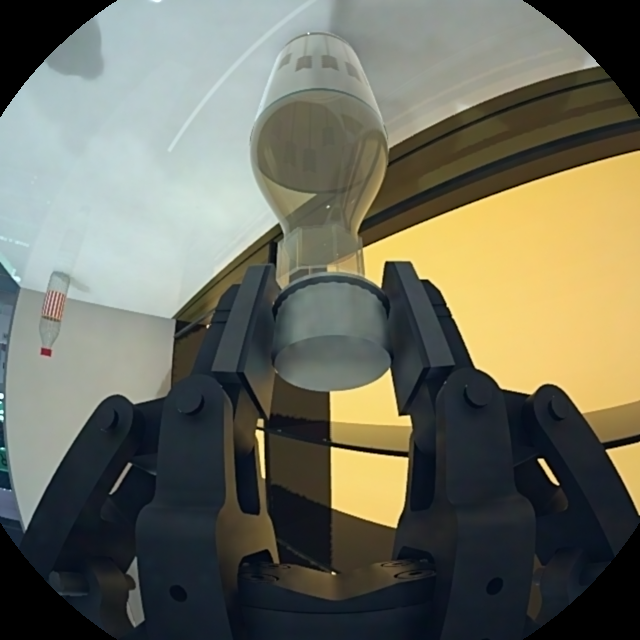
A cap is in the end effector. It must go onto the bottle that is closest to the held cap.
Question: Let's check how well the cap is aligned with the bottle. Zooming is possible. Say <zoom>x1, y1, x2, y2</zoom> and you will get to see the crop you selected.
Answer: <zoom>250, 180, 460, 390</zoom>
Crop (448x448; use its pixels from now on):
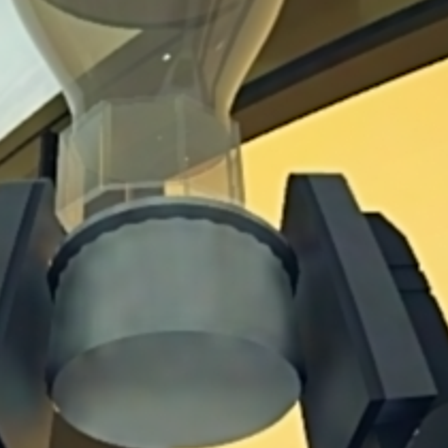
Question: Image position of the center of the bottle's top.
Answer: (153, 223)
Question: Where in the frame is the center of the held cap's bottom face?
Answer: (173, 292)
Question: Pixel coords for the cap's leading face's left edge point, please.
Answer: (48, 294)
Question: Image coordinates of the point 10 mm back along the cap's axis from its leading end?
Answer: (175, 357)
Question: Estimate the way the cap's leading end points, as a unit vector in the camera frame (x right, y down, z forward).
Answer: [0.00, -0.78, 0.63]
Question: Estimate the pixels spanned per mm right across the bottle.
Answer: 7.4
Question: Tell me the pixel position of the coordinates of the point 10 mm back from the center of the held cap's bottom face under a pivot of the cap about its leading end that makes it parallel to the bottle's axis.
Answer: (175, 368)
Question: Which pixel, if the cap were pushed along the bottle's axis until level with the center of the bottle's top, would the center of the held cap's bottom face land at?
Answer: (171, 222)
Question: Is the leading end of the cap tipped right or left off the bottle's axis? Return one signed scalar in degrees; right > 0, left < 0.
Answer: 0.3
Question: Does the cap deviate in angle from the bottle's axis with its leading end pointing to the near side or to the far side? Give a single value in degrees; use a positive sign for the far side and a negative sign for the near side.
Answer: 23.9
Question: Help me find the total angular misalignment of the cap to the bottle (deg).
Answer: 23.9
